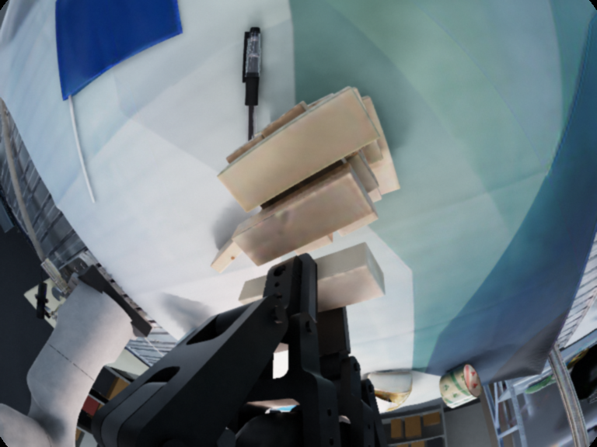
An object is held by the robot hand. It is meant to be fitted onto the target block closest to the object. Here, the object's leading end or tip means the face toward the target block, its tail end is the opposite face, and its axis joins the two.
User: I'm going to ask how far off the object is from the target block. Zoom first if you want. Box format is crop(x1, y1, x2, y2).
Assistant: crop(180, 80, 470, 370)
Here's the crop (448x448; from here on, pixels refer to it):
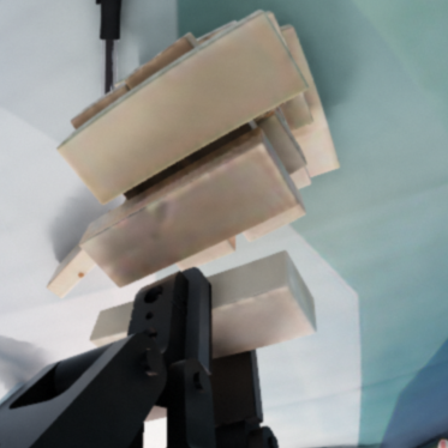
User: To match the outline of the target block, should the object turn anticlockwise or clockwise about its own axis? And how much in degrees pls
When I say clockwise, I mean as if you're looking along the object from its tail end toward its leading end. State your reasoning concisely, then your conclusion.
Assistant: Across its leading end, its midline runs from (119, 328) to (301, 274)
Matched to the target block, that would run from (121, 331) to (299, 271)
So it's rolled about 2° clockwise
Final answer: 2° anticlockwise
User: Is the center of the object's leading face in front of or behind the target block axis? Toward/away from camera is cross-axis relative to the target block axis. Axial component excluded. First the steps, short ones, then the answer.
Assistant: Leading end at (199, 306), target block at (180, 226)
Gap along the axis ≈ 10.2 mm
Pushed straight on, it lands at (202, 287)
Its miss has a component of 55.5 px away from the viewer
Scale that way ≈ 2.22 px/mm
Offset = 55.5 / 2.22 = 25.0 mm
Final answer: Behind
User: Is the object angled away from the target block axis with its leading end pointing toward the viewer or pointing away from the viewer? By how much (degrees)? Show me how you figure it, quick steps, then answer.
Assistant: If it were straight, the object would be seen about 46° from end-on
It's seen about 51° from end-on
Its tail end leans 51 - 46 = 5° away from the viewer, so its leading end points toward the viewer
Final answer: 5° toward
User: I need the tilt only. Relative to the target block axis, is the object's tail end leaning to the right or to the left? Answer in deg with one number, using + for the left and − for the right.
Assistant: 1
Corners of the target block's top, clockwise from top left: (75, 244), (262, 140), (301, 206), (119, 290)
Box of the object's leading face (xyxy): [99, 248, 314, 345]
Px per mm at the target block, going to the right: 3.0
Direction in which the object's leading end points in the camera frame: [0.16, -0.61, 0.78]
